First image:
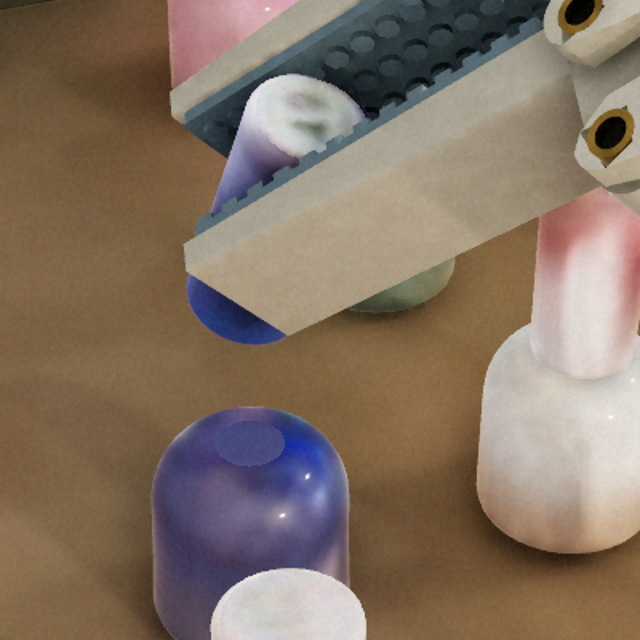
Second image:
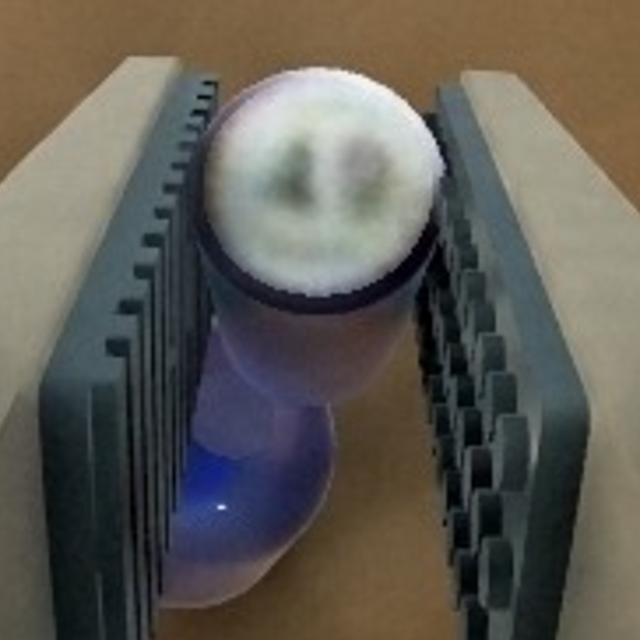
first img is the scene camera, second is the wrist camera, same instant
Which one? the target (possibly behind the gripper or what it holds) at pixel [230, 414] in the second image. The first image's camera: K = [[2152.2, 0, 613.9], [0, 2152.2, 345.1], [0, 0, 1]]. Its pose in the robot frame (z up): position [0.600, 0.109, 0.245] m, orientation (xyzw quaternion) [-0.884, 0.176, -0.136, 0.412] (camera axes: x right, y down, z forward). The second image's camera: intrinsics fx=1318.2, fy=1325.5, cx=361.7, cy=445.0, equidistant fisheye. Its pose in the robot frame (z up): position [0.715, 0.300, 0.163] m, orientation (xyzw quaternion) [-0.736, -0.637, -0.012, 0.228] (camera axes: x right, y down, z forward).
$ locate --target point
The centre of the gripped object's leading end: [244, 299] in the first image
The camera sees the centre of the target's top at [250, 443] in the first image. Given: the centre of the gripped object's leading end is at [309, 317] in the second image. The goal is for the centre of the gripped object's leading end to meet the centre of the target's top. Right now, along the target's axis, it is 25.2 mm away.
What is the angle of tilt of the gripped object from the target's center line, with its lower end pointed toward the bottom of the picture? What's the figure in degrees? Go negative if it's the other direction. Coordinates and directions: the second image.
-12
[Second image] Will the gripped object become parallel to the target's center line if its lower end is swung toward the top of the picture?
no
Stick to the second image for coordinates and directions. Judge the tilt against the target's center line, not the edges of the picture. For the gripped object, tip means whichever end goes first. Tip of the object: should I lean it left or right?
Left.
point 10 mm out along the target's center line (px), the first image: [249, 391]
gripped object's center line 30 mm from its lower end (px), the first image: [297, 158]
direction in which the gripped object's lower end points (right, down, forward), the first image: [-0.35, 0.59, 0.72]
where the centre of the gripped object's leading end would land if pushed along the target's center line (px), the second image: [246, 412]
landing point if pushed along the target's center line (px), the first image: [246, 435]
